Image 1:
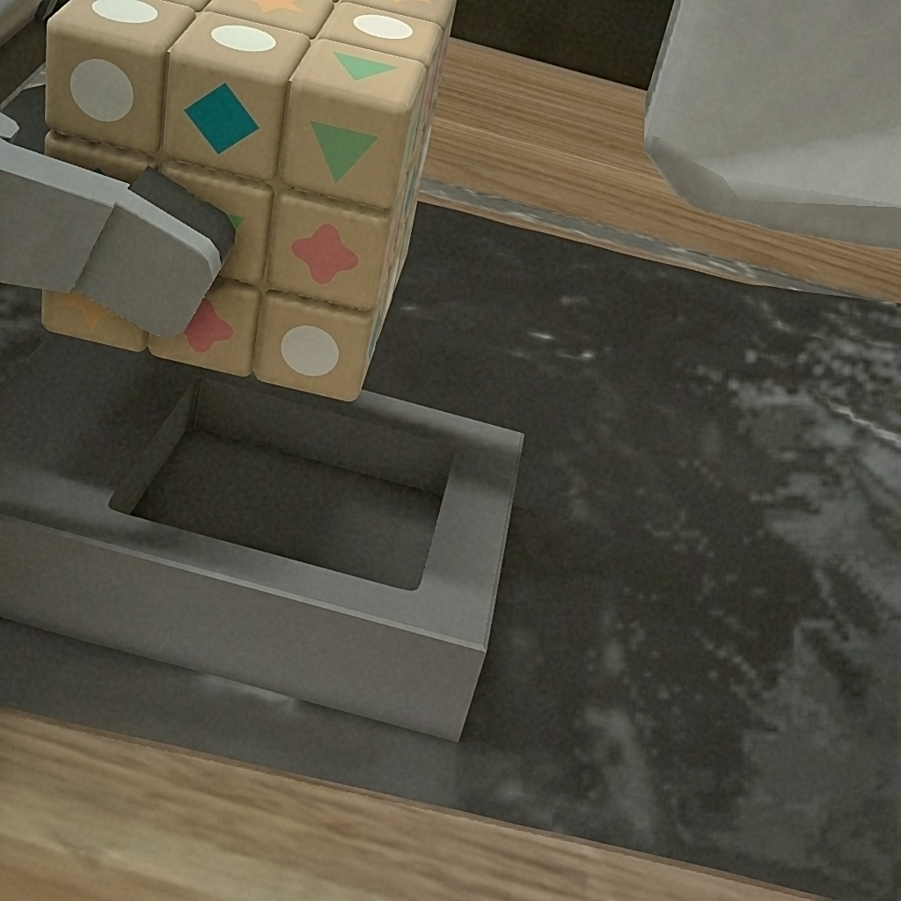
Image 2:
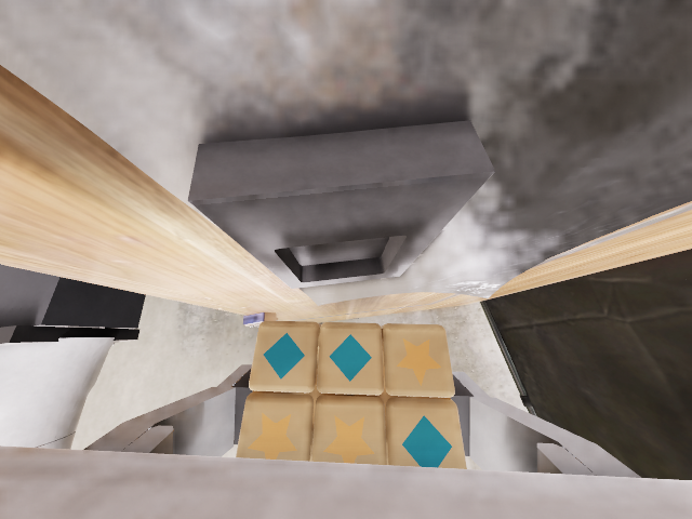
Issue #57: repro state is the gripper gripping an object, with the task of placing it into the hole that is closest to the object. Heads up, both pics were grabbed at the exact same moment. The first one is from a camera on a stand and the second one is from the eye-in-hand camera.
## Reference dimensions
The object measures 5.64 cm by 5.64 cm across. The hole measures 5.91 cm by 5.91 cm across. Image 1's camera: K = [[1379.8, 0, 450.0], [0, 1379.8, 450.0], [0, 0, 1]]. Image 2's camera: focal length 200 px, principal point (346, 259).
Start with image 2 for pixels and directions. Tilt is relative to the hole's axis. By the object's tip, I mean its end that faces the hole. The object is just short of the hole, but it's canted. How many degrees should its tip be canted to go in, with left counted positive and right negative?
+8°
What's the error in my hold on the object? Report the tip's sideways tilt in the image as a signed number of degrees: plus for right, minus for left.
8°
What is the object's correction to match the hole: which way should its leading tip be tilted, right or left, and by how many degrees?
Left, 8 degrees
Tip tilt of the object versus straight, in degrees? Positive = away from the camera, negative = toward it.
+2°
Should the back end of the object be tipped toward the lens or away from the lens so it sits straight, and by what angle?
Away from the lens, 2°
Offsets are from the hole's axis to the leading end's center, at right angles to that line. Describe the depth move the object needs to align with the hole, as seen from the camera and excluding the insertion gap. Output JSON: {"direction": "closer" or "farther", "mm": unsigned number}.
{"direction": "farther", "mm": 18}
